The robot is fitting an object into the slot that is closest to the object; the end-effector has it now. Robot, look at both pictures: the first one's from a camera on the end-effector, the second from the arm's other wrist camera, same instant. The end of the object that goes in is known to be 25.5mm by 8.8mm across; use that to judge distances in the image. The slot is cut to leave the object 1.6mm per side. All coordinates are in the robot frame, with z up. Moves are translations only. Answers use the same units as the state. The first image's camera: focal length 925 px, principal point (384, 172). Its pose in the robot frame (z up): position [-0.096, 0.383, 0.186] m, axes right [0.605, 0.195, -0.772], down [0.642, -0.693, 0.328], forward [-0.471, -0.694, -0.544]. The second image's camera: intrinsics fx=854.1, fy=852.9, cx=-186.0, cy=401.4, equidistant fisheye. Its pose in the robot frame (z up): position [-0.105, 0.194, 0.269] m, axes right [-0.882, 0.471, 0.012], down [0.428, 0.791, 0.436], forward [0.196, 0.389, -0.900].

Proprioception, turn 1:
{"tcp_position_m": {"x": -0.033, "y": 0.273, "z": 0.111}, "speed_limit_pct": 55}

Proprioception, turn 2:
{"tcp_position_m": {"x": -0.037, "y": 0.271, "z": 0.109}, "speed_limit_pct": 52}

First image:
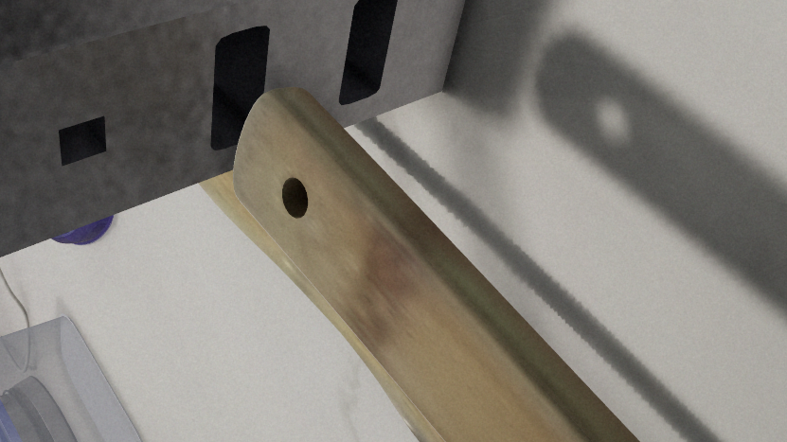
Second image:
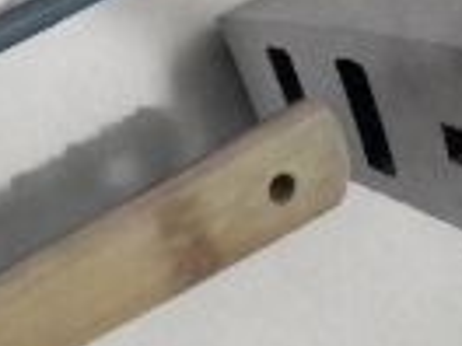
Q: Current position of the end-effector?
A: {"x": -0.037, "y": 0.271, "z": 0.109}
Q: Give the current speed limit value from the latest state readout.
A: 52%
